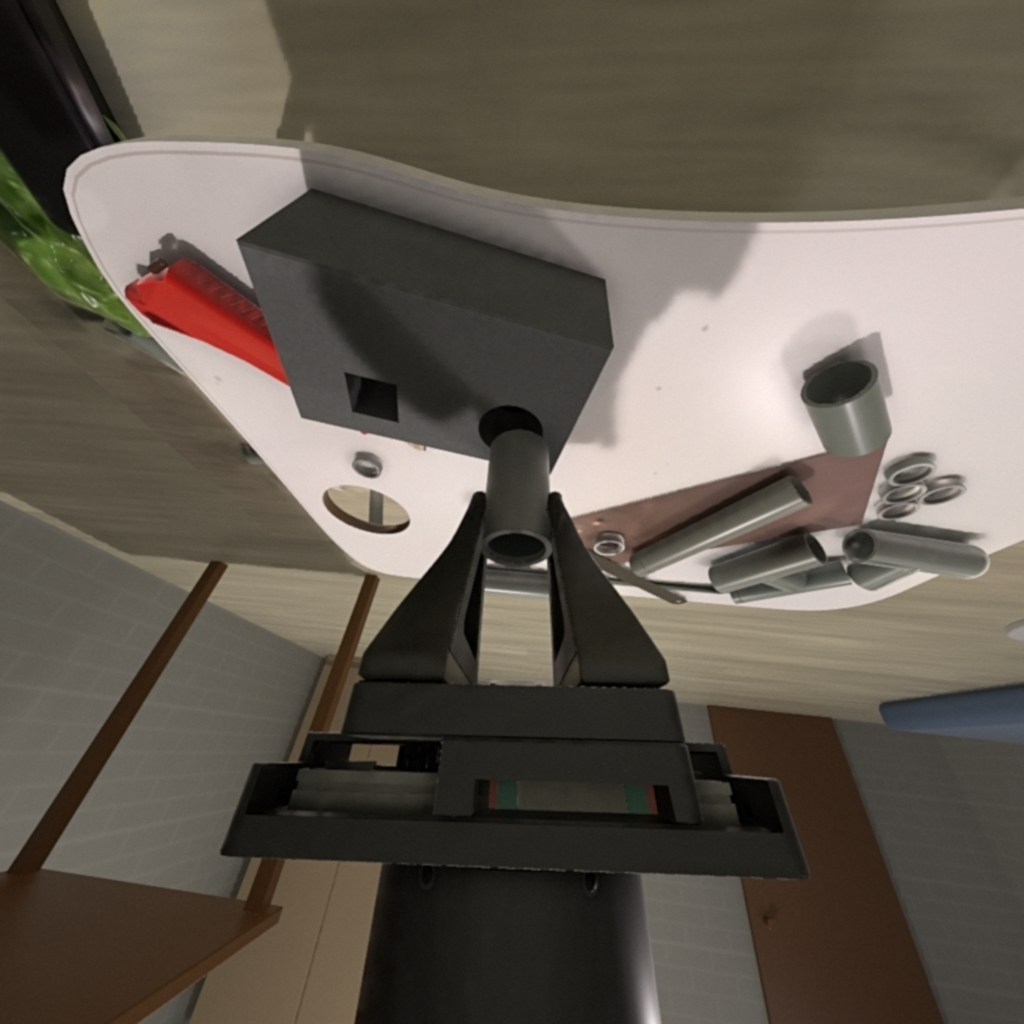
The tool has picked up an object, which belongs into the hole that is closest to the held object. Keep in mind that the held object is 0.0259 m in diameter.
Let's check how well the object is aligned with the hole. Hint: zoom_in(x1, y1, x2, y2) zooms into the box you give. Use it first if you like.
zoom_in(380, 370, 610, 600)
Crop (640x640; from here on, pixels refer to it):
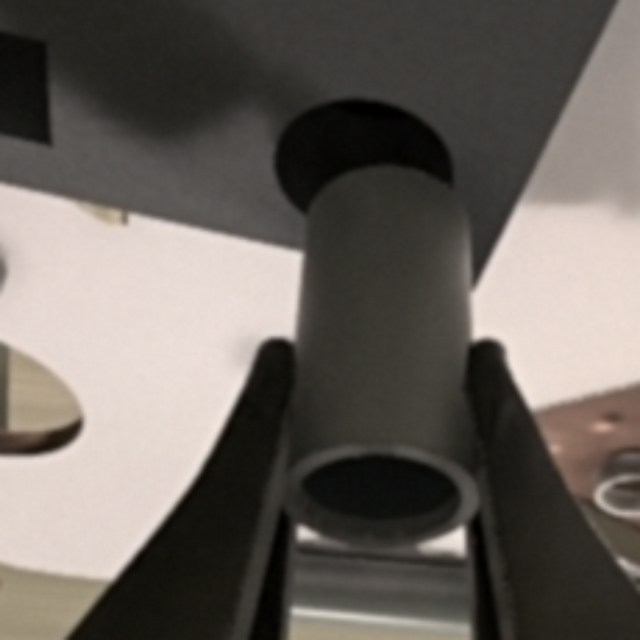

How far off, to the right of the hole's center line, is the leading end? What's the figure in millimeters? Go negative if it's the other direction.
5

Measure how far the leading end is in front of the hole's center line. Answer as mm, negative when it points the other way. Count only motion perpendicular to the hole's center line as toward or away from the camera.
-8

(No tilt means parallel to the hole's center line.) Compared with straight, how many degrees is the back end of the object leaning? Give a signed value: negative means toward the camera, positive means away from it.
-3°

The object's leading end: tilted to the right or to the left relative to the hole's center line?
left

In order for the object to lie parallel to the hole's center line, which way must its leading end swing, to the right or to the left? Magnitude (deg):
right, 3 deg
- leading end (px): (387,229)
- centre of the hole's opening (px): (363,173)
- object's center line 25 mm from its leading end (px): (383,349)
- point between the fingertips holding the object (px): (383,361)
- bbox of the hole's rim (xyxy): [273, 98, 453, 236]
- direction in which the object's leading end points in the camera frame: [0.03, -0.80, 0.60]
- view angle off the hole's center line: 43 deg
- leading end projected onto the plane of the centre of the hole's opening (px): (388,213)
